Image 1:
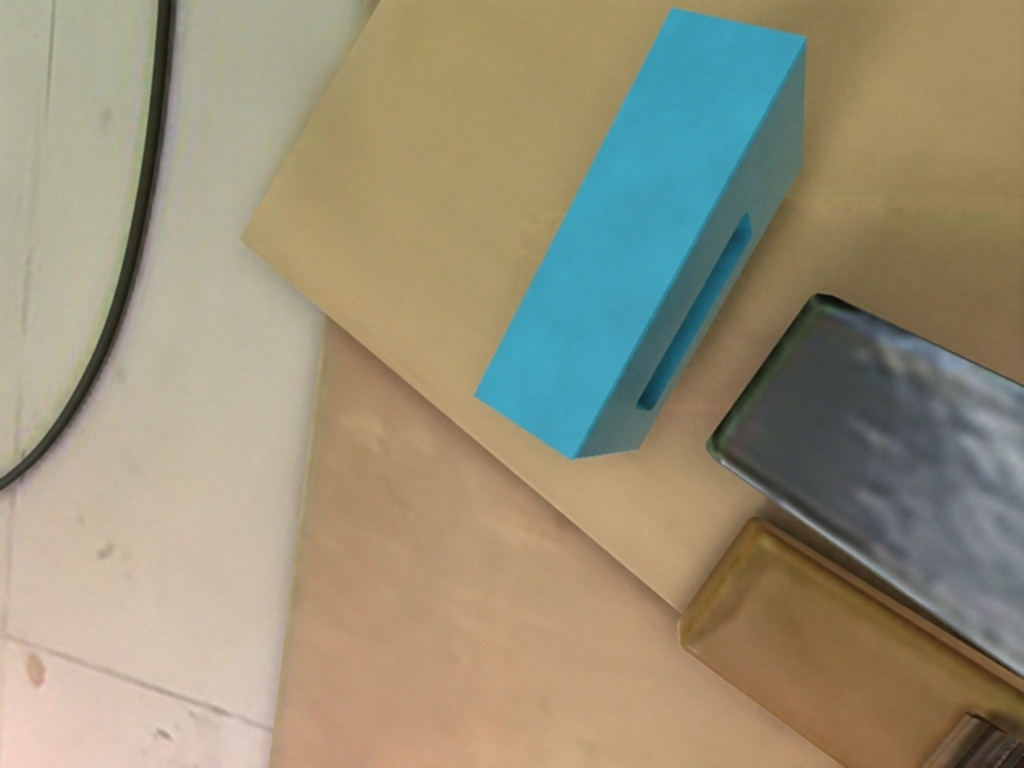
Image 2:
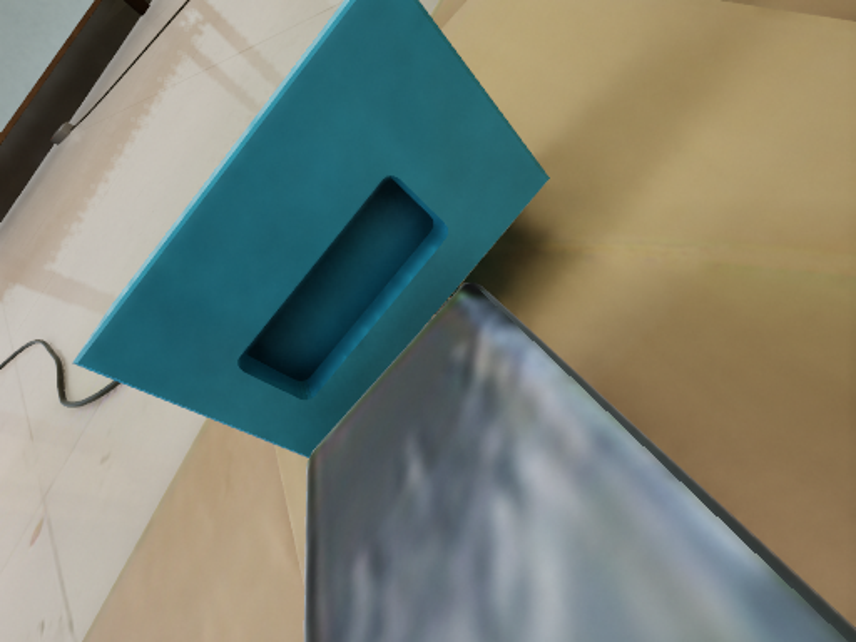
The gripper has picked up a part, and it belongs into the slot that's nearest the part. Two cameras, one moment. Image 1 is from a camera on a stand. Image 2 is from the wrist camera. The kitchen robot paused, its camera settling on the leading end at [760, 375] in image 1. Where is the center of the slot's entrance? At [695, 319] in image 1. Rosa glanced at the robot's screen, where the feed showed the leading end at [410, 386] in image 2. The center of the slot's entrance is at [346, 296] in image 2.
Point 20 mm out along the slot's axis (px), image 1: [758, 349]
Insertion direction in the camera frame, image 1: [-0.77, -0.48, 0.43]
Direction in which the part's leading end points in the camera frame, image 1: [-0.67, -0.54, 0.51]
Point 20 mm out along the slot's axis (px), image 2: [365, 327]
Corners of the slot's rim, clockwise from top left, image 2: [390, 169], [452, 230], [308, 403], [232, 366]
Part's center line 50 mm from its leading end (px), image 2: [484, 580]
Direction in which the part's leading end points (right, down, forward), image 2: [-0.24, -0.40, 0.88]
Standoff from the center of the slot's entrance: 22 mm
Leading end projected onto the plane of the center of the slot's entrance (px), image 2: [383, 344]
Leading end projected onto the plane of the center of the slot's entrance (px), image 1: [695, 343]
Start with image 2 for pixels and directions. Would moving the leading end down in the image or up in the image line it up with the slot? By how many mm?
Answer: Up, 16 mm
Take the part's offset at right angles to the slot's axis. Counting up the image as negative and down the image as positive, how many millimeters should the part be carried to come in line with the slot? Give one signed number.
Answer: -16 mm
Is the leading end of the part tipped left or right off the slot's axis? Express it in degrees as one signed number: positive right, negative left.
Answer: 8
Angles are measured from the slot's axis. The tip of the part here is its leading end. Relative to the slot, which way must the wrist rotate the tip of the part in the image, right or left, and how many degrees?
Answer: Left, 8 degrees
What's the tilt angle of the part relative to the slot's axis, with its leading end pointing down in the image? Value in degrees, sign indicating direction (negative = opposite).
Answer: 1
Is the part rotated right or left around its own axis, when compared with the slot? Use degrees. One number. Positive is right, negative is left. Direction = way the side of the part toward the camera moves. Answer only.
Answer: -1
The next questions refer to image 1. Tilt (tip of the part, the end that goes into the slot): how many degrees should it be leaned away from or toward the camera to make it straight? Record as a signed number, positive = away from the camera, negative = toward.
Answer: -7°
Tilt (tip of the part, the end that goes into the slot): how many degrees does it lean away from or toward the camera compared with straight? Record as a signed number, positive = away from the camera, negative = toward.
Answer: 7°
